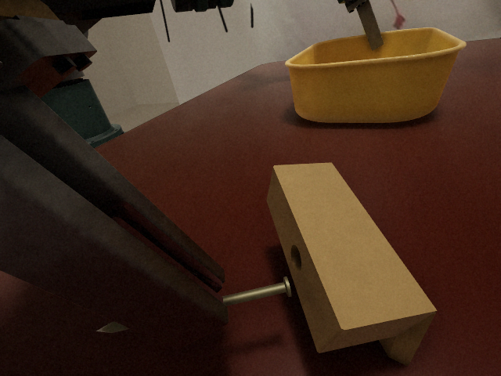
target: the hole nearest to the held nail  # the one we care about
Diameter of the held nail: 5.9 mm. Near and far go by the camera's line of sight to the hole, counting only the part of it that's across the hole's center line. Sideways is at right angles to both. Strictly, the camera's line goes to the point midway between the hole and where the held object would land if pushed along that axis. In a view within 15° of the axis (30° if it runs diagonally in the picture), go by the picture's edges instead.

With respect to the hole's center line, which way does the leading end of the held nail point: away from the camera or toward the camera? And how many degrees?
toward, 11 degrees
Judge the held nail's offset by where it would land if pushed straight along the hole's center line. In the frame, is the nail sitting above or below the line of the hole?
Below
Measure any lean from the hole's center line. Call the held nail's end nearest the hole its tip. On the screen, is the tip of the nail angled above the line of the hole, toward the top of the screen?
Yes
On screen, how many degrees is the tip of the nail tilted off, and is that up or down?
4°, up
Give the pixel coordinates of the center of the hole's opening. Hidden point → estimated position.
(295, 258)
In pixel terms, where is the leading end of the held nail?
(288, 286)
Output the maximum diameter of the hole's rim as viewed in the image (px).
28 px
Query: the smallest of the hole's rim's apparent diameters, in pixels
9 px
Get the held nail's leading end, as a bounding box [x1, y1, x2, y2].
[286, 276, 291, 296]
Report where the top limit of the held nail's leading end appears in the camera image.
(286, 276)
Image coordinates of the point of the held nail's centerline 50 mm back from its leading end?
(129, 323)
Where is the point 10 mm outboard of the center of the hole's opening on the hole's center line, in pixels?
(267, 262)
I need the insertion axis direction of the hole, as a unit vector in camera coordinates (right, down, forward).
[0.98, -0.07, 0.20]
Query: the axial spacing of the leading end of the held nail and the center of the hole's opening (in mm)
5.0 mm
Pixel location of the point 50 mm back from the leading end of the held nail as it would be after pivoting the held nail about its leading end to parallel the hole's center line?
(115, 313)
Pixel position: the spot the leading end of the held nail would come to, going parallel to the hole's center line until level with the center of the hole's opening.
(303, 283)
